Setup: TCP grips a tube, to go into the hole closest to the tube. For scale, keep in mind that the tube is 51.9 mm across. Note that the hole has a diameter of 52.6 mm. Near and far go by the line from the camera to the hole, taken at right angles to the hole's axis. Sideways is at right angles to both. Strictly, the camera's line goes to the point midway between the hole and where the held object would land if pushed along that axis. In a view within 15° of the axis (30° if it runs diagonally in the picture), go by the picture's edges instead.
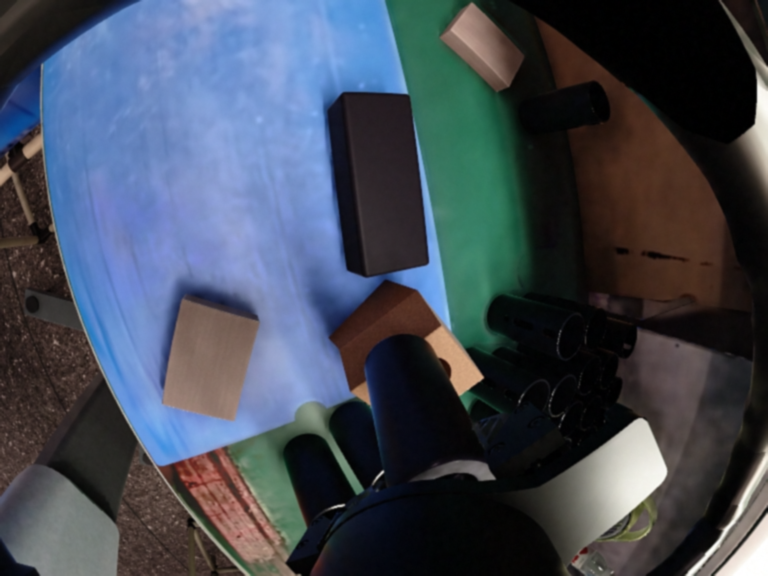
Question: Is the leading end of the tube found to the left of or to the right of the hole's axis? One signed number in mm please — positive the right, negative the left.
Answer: -8.3
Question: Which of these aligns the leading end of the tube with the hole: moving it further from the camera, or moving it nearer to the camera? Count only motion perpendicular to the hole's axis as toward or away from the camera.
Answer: further
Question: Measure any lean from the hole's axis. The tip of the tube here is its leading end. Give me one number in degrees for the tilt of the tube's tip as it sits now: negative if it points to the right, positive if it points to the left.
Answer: -3°
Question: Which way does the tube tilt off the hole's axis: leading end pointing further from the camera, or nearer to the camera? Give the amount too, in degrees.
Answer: further, 11°
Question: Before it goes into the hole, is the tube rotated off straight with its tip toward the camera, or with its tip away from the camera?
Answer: It's rotated with its tip away from the camera.
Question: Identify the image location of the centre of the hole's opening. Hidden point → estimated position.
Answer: [421, 381]
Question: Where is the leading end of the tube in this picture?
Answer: [400, 365]
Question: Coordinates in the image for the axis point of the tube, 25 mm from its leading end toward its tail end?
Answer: [408, 386]
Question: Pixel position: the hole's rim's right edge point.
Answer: [450, 367]
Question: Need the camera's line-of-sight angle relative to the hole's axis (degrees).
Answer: 51°
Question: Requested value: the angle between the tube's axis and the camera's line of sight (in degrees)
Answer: 36°
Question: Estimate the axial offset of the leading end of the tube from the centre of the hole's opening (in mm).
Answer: 5.5 mm
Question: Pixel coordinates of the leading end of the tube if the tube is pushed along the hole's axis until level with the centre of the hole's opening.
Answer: [398, 360]
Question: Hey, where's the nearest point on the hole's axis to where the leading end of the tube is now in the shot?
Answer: [423, 386]
